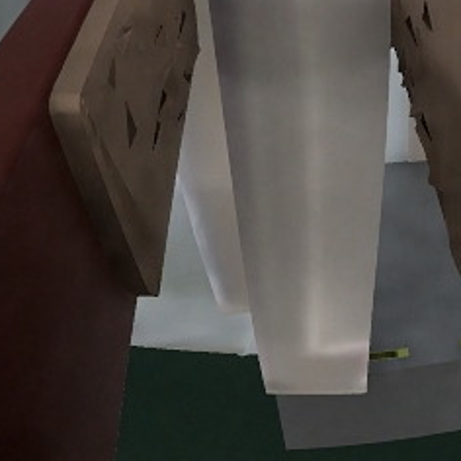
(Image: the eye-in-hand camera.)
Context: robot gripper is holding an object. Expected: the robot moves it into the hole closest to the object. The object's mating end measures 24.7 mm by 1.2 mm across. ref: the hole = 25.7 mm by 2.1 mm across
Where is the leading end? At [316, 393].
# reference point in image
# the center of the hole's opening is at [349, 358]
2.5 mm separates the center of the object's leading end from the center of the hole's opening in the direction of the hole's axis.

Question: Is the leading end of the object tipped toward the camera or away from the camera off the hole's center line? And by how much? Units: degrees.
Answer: away, 3°

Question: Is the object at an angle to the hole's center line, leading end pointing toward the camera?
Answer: no

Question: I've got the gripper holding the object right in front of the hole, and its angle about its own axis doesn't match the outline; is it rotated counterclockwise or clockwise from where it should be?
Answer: It's rotated 6° clockwise from where it should be.

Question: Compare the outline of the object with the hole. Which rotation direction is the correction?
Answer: Counterclockwise

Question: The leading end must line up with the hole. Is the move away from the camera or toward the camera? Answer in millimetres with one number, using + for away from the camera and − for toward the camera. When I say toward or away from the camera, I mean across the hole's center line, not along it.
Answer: 11.8

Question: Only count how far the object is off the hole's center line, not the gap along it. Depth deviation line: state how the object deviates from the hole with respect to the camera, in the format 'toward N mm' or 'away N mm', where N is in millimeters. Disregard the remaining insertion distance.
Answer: toward 11.8 mm

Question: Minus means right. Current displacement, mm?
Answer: 8.7 mm

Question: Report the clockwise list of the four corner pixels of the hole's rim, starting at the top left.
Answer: [300, 359], [396, 350], [398, 356], [301, 365]

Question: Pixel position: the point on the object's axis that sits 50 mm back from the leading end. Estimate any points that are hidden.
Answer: [307, 286]

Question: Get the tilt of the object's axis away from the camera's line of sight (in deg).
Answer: 24°

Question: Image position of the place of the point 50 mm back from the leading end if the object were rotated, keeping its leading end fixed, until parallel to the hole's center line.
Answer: [307, 275]

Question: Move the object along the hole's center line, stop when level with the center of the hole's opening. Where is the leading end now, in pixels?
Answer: [316, 397]
